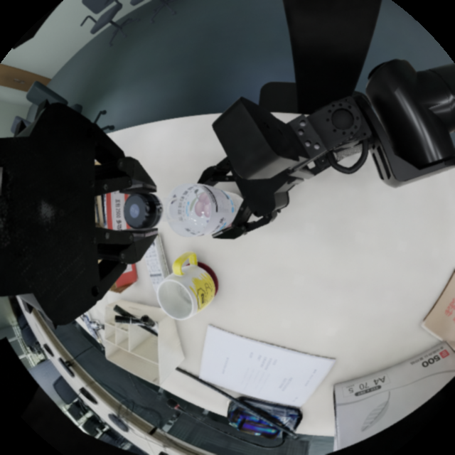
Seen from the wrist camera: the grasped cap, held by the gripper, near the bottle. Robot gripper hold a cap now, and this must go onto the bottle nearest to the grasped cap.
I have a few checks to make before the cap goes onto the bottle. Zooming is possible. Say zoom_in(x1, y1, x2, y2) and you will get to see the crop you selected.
zoom_in(100, 150, 200, 250)
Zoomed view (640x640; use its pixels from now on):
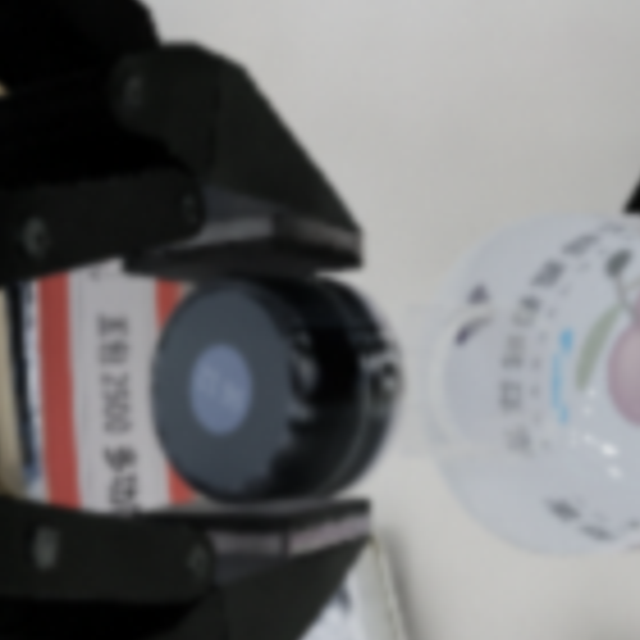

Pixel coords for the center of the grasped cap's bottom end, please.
[318, 387]

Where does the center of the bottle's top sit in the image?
[426, 380]

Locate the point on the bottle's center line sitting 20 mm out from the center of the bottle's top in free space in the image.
[341, 381]

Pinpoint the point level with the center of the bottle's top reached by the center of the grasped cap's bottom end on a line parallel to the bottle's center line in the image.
[418, 386]

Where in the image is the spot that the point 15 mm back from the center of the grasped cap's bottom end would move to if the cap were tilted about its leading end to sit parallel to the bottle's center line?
[242, 387]

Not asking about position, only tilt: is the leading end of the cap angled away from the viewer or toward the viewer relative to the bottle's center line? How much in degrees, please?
3° away

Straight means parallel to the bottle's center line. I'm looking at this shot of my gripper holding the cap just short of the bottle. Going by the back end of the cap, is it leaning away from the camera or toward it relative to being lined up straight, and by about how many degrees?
Toward the camera, 3°

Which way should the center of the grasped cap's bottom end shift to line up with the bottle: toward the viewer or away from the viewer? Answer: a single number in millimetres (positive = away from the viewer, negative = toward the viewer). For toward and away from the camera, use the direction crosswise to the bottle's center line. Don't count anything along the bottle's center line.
-2

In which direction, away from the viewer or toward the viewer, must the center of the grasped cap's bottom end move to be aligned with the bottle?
toward

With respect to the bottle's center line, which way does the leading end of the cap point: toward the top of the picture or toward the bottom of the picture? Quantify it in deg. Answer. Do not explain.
0°

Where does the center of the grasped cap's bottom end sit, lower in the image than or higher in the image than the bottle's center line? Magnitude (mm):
1 mm lower
